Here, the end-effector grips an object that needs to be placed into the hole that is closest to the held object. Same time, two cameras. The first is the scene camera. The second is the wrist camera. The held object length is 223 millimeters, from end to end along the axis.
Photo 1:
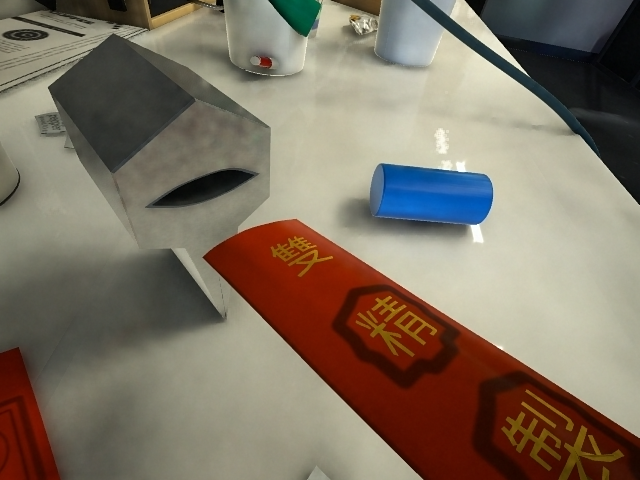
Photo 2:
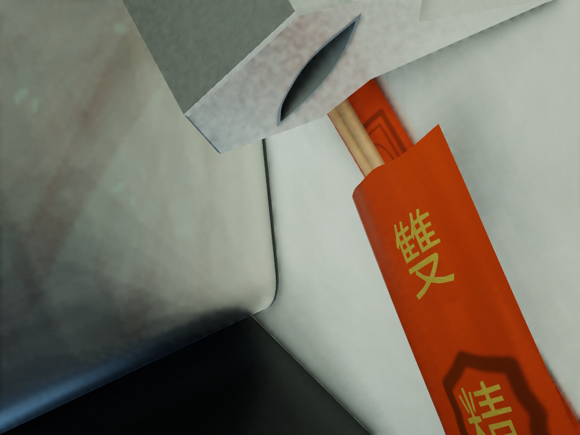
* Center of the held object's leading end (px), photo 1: (252, 234)

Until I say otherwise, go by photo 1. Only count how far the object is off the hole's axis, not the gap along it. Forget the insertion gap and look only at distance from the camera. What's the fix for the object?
Move it toward the camera.

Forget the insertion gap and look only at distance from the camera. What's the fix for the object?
Move it toward the camera.
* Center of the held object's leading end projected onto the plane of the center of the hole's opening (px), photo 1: (214, 196)
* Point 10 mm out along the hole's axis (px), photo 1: (227, 207)
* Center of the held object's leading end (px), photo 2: (388, 161)
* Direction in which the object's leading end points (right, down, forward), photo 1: [-0.67, -0.45, 0.59]
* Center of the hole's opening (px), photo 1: (208, 187)

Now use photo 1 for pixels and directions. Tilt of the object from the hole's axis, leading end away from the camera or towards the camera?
Away

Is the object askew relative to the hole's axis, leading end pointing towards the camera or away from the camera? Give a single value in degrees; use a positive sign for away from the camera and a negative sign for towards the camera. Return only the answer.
9
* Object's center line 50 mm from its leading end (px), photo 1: (422, 369)
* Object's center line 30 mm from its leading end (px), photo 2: (462, 339)
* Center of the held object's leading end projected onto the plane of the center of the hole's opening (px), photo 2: (332, 66)
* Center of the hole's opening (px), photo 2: (312, 77)
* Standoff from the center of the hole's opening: 18.5 mm
